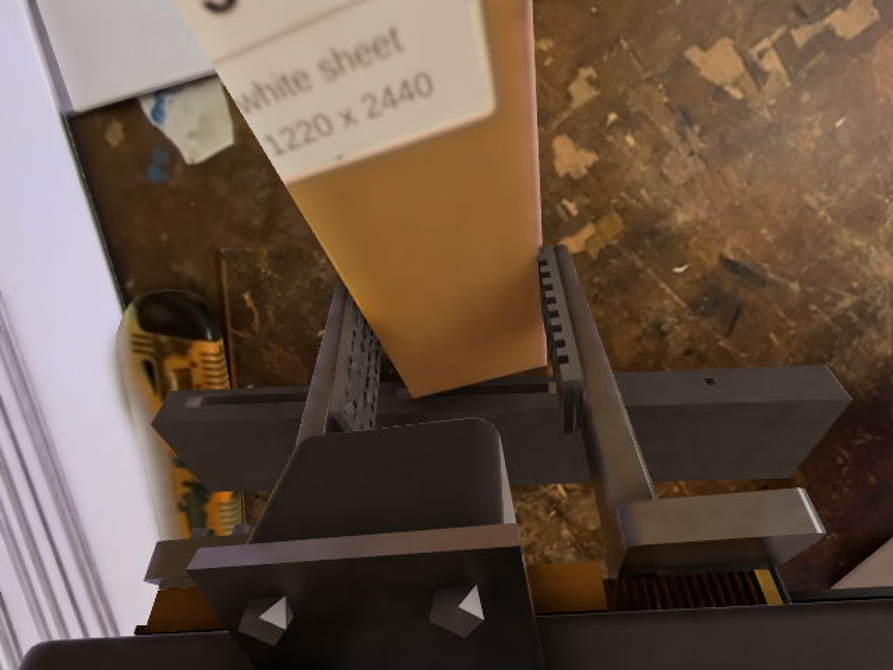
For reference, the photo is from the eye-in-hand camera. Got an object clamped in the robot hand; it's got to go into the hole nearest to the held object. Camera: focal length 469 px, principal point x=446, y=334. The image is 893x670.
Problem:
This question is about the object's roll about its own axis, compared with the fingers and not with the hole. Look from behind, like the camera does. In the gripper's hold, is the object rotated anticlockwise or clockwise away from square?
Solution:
It's rotated anticlockwise by 8 degrees.

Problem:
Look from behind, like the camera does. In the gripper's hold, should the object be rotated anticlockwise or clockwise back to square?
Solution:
It should be rotated clockwise by 8 degrees.

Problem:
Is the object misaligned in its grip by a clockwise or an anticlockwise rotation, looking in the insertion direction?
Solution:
Anticlockwise

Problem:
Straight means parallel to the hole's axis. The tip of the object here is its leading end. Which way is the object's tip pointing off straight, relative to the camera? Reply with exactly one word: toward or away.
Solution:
away

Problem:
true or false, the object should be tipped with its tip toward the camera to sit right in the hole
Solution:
true

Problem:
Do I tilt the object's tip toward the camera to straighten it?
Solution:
Yes.

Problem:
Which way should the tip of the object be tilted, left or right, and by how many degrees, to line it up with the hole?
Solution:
Left, 7 degrees

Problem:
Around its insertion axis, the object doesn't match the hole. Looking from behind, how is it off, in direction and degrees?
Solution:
Counter-clockwise by 9°

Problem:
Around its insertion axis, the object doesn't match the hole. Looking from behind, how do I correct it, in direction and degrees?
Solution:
Clockwise by 9°

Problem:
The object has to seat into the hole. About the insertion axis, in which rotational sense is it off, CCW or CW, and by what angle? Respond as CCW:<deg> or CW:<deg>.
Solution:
CCW:9
